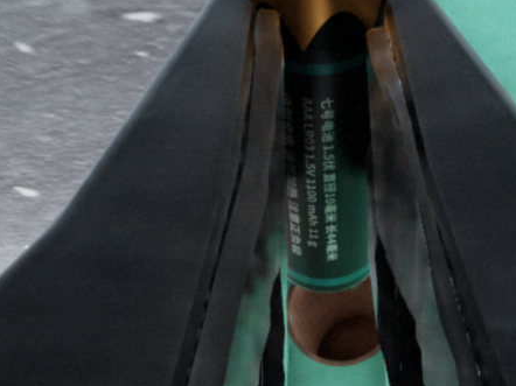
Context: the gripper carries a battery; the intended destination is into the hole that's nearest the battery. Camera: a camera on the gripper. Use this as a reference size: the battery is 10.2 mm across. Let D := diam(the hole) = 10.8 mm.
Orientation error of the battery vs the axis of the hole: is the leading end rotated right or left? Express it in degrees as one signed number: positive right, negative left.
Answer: -11
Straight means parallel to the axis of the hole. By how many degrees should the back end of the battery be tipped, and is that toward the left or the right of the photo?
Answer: 11°, toward the left.
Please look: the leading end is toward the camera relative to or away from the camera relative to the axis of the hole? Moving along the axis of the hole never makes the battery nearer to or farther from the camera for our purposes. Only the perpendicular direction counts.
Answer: Away
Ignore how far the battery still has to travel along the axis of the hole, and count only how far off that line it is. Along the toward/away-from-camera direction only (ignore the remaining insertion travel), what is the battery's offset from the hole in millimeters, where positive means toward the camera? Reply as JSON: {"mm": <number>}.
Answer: {"mm": -1.8}
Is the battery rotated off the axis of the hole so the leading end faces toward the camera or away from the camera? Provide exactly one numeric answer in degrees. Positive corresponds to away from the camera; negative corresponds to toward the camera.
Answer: -12
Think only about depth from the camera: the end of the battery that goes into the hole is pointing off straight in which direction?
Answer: Toward the camera
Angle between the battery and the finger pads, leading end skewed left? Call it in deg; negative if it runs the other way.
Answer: -1
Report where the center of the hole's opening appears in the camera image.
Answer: [341, 307]
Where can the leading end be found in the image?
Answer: [327, 250]
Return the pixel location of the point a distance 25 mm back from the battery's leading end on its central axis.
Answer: [320, 61]
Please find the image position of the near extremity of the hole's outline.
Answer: [360, 357]
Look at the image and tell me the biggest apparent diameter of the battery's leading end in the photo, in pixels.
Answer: 108 px
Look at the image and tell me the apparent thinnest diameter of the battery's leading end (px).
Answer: 89 px
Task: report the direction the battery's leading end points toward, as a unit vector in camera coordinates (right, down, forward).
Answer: [0.02, 0.72, 0.69]
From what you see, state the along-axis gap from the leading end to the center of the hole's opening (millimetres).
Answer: 11.1 mm
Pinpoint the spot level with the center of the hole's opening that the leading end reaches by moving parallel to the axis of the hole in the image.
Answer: [341, 289]
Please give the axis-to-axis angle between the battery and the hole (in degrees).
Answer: 16 deg
